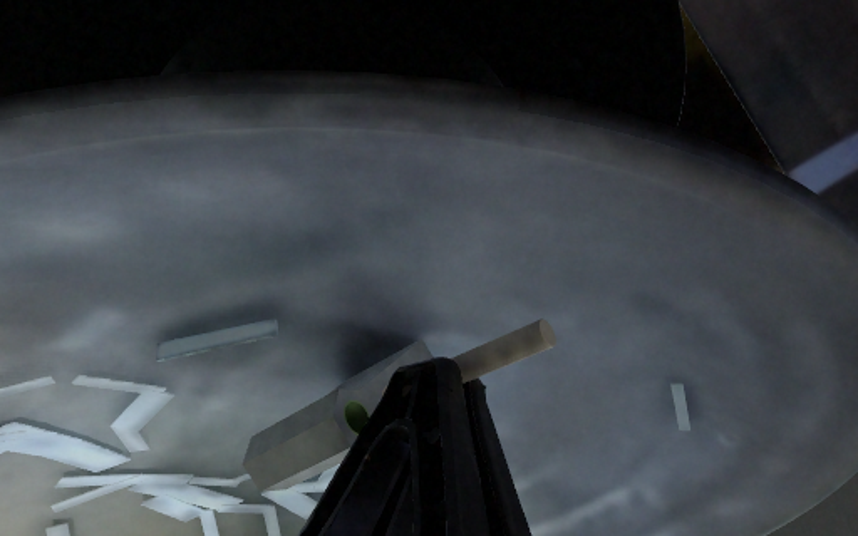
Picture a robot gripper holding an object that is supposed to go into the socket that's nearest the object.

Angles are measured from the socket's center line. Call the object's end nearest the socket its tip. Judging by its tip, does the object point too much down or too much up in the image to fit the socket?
up
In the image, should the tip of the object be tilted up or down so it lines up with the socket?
down
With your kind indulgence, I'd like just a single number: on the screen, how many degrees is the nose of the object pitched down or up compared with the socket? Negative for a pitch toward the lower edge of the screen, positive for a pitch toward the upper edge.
+3°
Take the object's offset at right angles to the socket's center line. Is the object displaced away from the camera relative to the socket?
No
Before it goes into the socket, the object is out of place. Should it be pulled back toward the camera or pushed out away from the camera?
Pushed out
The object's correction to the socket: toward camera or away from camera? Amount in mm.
Away from camera, 3.2 mm.
